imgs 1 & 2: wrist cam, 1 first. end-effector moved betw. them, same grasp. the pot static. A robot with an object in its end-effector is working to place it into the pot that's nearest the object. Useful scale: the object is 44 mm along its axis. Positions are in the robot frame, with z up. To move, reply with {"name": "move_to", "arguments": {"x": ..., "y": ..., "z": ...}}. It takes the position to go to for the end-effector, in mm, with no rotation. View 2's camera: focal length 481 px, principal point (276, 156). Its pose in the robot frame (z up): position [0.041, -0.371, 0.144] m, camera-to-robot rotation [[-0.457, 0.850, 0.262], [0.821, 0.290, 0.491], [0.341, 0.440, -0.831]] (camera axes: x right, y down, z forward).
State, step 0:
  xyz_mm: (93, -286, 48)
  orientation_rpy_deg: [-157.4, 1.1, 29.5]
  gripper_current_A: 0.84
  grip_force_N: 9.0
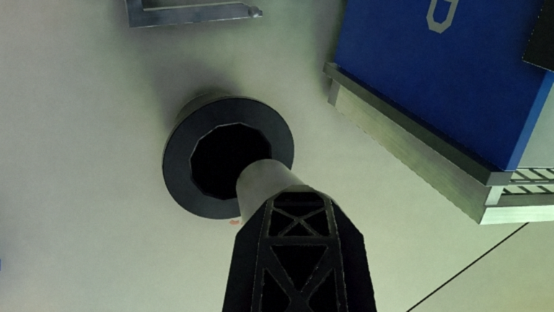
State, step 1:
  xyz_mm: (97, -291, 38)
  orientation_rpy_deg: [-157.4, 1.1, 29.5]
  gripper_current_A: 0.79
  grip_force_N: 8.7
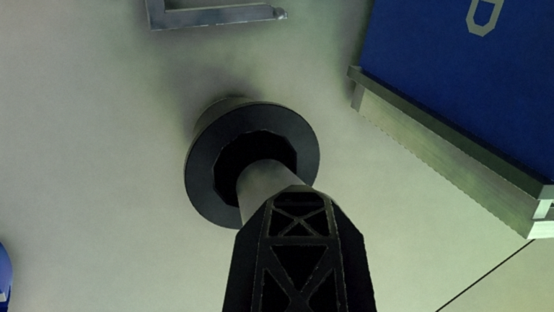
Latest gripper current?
0.79 A
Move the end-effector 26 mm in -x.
{"name": "move_to", "arguments": {"x": 71, "y": -291, "z": 38}}
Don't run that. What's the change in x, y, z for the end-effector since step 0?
(4, -5, -10)
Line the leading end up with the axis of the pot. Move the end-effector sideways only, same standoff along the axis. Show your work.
Now at (97, -291, 38)
Move by (-3, -4, 0)
x: 97 - 3 = 94
y: -291 - 4 = -295
z: 38 + 0 = 38
Final answer: {"name": "move_to", "arguments": {"x": 94, "y": -295, "z": 38}}
